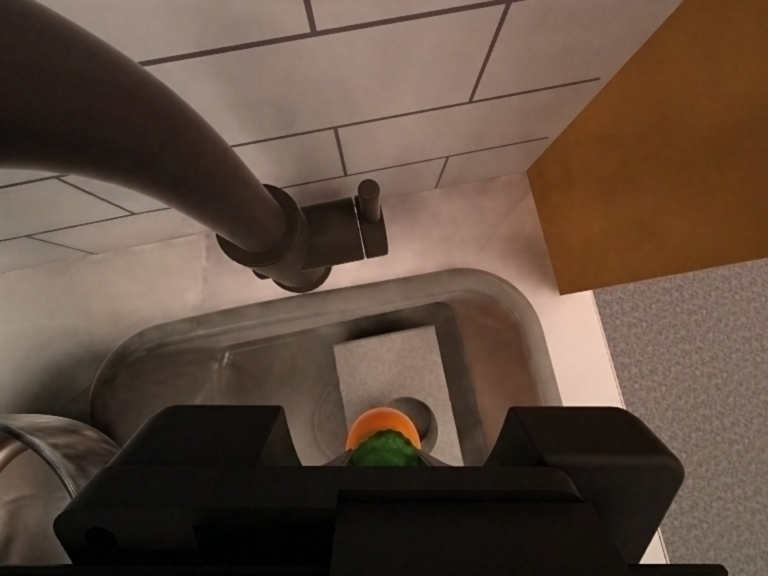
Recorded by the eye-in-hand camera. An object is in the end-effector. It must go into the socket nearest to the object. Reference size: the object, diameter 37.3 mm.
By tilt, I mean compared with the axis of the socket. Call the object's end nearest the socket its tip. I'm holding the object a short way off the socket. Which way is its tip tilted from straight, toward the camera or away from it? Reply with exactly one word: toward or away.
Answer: away
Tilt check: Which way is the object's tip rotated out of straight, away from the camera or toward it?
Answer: The tip is rotated 3° away from the camera.
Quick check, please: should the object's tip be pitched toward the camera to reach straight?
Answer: Yes
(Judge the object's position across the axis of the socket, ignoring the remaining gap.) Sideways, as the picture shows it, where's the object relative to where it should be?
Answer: Too far left
